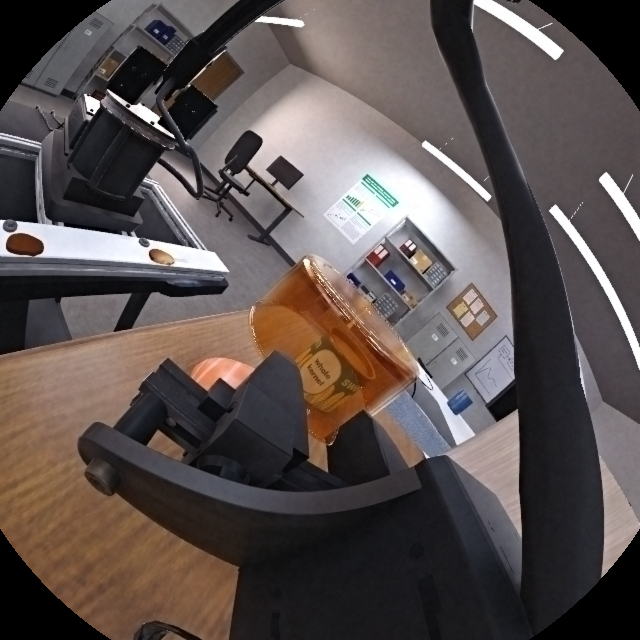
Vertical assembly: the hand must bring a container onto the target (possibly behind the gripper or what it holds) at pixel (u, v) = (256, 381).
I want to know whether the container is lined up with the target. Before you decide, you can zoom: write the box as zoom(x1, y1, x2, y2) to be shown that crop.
zoom(190, 200, 440, 450)
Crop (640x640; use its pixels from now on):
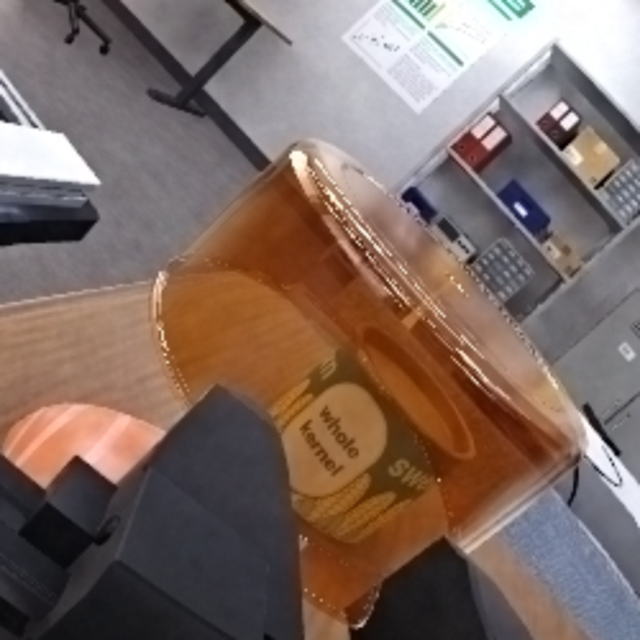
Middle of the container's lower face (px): (317, 409)
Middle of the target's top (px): (168, 465)
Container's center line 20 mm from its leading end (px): (388, 346)
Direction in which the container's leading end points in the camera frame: [-0.70, 0.66, 0.28]
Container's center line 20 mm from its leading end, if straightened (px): (389, 346)
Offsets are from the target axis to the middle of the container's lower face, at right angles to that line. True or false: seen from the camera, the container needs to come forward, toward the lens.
True
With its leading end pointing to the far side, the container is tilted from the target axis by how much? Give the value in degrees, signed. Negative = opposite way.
2
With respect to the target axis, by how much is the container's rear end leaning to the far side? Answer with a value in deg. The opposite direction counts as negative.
-2
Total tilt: 2°
